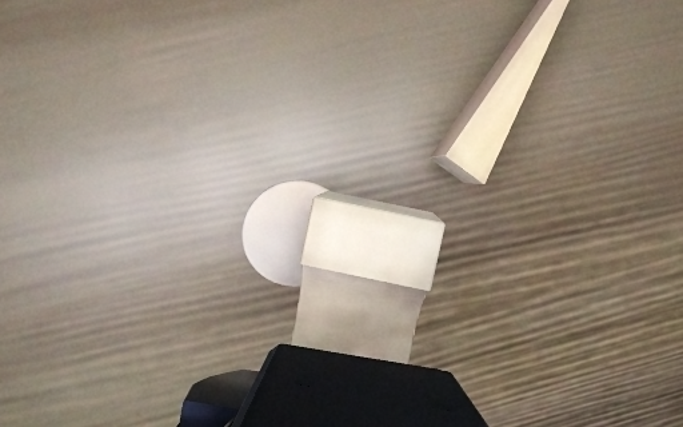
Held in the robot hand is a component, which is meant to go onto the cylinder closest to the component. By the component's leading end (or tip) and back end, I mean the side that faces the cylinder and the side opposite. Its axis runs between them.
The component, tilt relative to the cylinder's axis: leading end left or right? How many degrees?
7° right

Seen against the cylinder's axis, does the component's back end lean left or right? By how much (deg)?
7° left

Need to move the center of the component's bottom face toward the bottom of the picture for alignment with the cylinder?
No

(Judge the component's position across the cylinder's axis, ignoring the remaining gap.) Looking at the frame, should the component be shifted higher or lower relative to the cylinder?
Higher

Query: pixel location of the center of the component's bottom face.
(356, 314)

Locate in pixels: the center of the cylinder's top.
(296, 234)

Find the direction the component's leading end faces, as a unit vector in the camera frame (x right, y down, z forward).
[0.07, -0.07, 1.00]

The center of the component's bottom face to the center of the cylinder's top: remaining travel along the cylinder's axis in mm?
Can't tell exactly from nearly end-on: probably 2 to 19 mm. A look from the side would settle it.

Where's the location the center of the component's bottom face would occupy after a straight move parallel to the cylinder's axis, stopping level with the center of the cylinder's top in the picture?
(354, 309)

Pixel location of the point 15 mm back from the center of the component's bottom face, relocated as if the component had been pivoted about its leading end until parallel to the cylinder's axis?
(361, 329)

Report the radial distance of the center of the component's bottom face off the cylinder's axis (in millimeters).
26.4
